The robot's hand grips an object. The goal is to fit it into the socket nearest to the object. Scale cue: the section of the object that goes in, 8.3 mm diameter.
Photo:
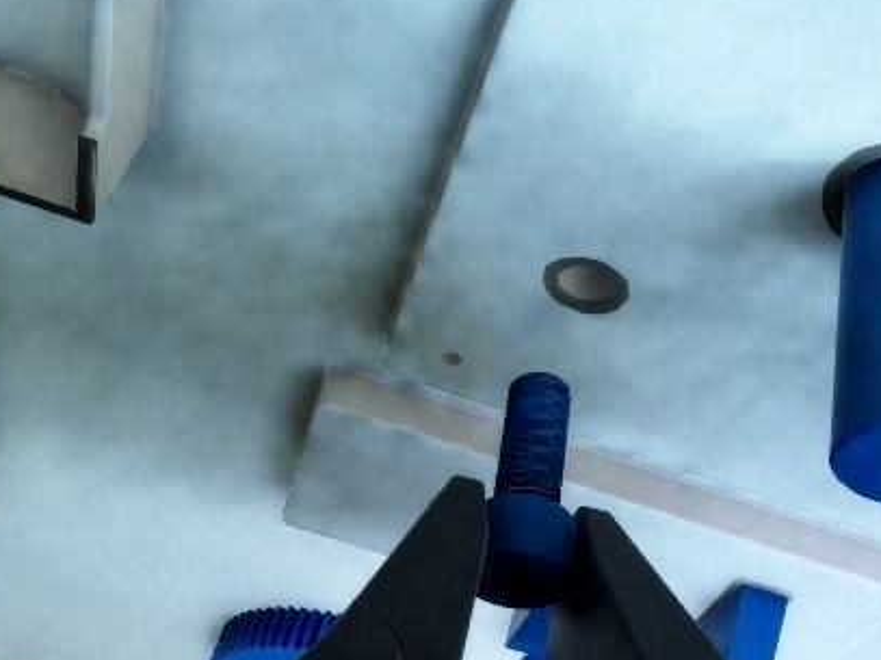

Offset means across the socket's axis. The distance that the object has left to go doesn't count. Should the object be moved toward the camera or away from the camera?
away from the camera
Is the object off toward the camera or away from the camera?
toward the camera
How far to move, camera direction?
4.0 mm away from the camera.
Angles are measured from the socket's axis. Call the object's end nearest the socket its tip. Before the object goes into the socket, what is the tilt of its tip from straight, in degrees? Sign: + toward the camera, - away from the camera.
-5°
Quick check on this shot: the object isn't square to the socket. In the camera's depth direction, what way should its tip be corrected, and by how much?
Toward the camera, 5°
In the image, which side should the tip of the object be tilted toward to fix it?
Right
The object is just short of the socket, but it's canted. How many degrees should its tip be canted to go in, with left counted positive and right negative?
-5°
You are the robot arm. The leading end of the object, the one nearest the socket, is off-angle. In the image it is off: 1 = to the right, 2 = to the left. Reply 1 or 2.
2
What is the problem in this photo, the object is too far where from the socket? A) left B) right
A
